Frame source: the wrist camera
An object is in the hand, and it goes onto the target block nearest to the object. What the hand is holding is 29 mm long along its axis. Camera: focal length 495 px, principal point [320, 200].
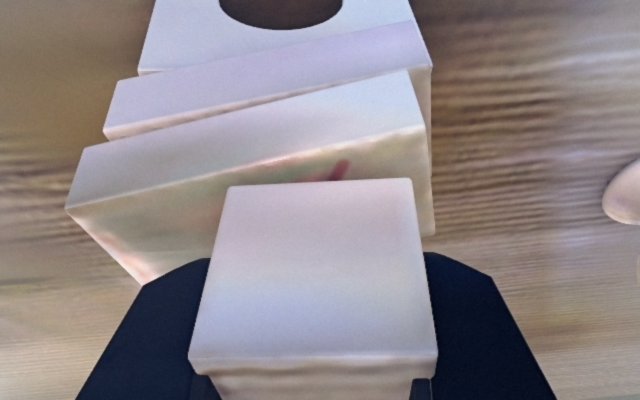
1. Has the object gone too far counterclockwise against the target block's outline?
No
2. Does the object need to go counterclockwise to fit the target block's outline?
Yes
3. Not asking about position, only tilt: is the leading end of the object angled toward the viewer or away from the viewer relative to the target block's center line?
Away
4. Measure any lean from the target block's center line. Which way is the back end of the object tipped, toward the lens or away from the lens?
Toward the lens
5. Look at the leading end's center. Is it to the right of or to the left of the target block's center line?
Right
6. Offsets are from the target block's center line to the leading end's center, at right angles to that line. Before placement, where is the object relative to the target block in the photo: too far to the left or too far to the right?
It's too far to the right.
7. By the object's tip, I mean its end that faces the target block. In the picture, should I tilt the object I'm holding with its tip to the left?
Yes
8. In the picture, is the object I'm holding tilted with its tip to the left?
No
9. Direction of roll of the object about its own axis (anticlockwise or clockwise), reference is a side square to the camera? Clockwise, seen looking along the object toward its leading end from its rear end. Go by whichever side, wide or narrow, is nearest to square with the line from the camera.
Anticlockwise
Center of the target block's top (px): [264, 224]
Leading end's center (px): [325, 239]
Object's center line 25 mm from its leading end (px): [320, 379]
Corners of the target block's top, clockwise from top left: [59, 209], [427, 125], [437, 236], [148, 294]
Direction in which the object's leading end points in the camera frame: [0.03, -0.70, 0.71]
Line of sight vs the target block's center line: 52°
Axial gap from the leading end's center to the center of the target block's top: 4.1 mm
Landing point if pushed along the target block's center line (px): [323, 221]
